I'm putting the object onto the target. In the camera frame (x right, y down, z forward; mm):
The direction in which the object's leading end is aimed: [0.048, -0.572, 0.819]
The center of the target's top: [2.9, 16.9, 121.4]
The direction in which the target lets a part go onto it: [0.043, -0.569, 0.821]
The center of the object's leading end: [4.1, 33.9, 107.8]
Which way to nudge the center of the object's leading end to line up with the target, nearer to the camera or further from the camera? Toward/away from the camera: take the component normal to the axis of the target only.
Nearer
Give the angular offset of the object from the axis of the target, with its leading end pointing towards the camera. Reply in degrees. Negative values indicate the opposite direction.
0
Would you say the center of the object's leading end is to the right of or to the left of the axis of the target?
Right
